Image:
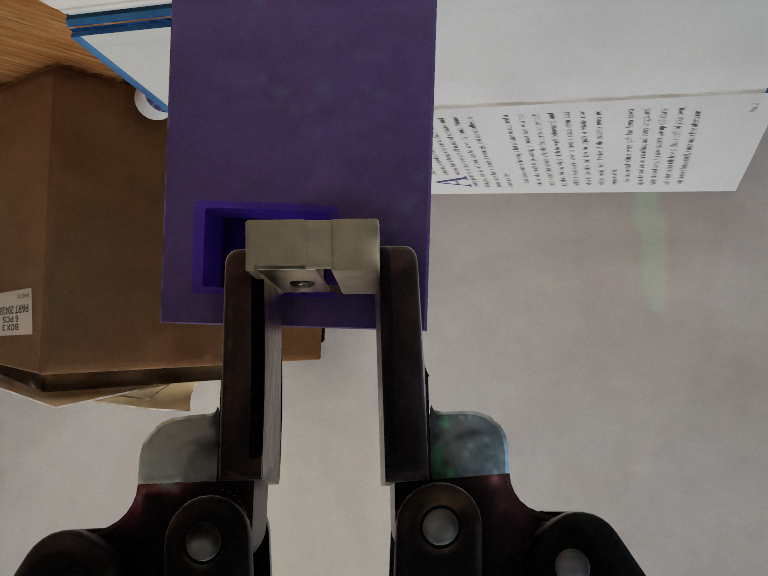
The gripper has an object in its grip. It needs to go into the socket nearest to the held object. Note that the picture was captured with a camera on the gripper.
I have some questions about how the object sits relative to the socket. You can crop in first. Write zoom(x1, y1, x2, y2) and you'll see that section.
zoom(100, 90, 510, 500)
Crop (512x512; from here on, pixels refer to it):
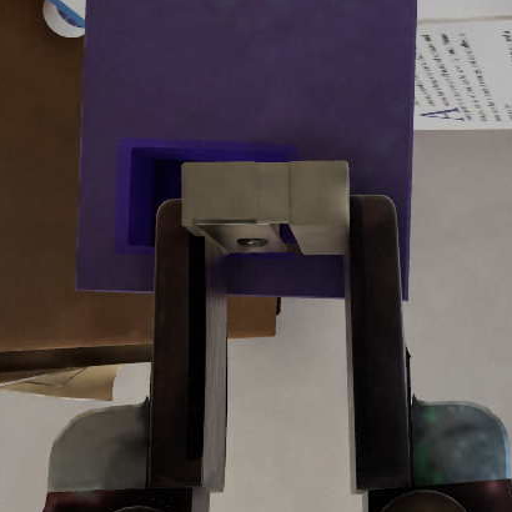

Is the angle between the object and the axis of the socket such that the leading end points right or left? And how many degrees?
right, 1°

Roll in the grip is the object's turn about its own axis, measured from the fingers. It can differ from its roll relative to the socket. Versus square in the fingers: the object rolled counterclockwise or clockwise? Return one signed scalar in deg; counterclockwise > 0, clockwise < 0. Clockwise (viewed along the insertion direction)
-1

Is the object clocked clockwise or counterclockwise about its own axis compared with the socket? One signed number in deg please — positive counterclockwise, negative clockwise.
2

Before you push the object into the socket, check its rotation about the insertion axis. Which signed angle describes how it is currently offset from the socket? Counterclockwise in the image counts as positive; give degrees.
+2°

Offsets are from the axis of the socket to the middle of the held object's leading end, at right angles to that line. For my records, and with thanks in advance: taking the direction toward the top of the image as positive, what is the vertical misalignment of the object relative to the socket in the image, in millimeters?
-3.7 mm

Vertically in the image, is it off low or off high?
Low

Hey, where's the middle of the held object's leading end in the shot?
(284, 218)

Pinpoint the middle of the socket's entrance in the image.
(206, 199)

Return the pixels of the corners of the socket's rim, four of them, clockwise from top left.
(131, 146), (285, 151), (282, 251), (127, 246)

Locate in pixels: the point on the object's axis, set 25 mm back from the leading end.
(268, 210)

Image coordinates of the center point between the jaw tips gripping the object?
(279, 222)

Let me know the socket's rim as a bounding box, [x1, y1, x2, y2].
[127, 146, 285, 251]

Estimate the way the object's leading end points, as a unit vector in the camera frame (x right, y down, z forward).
[0.00, 0.01, 1.00]

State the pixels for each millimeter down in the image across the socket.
6.1

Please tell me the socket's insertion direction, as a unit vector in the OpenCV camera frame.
[-0.02, 0.01, 1.00]

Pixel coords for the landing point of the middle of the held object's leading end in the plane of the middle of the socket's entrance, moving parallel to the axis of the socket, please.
(288, 221)

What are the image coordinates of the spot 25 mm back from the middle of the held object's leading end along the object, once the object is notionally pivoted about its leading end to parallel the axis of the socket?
(272, 209)
